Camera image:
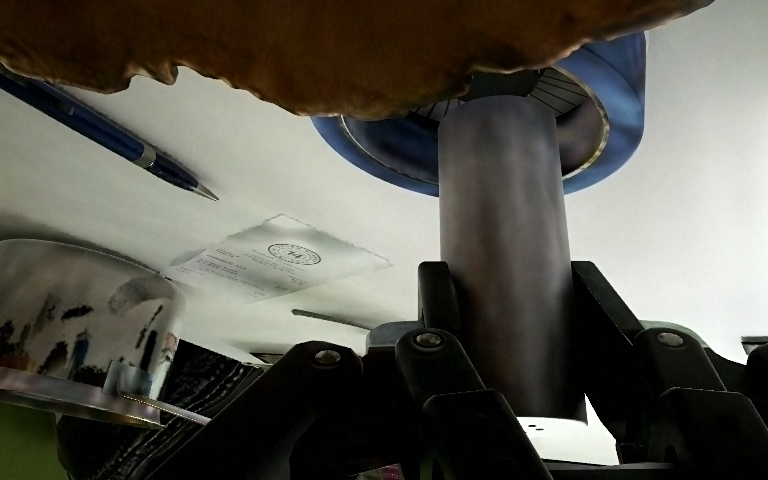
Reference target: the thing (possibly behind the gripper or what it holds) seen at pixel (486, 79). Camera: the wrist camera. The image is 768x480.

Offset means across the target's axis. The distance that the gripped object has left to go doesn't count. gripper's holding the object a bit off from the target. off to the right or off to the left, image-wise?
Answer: to the right
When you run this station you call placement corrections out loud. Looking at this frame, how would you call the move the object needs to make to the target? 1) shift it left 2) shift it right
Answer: 1
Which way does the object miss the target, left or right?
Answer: right
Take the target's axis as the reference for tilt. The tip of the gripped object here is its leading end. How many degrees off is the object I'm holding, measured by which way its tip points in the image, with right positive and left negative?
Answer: -9°
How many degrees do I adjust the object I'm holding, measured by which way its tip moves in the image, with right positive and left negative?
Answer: 9°
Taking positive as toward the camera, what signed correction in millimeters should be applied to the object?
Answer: -5.3 mm
